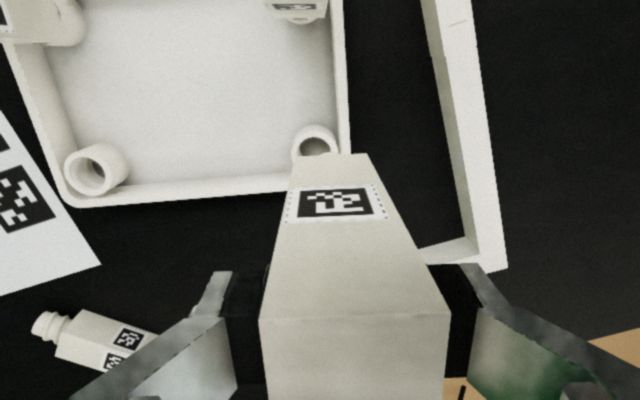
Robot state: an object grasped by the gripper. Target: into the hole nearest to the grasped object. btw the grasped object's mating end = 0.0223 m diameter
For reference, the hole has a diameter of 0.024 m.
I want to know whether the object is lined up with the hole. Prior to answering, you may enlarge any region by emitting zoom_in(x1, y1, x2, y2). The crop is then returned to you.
zoom_in(250, 30, 460, 240)
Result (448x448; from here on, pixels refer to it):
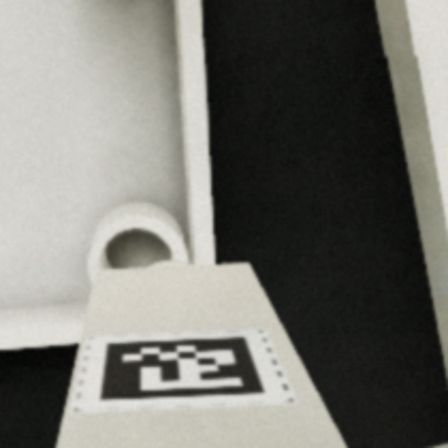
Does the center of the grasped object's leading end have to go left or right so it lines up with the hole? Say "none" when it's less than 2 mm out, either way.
Left
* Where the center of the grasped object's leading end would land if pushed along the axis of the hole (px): x=162, y=236
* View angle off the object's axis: 17 degrees
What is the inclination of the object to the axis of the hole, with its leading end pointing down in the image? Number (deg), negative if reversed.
0
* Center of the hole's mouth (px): x=136, y=265
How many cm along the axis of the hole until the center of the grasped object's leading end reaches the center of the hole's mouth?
Unclear from nearly end-on: about 5.90 to 8.50 cm. A side view would help.
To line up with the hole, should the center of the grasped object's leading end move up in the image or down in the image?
Down
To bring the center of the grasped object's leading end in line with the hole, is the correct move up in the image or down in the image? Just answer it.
Down
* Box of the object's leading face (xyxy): [127, 258, 213, 341]
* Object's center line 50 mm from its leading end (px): x=180, y=386
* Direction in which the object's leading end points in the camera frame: [-0.01, -0.37, 0.93]
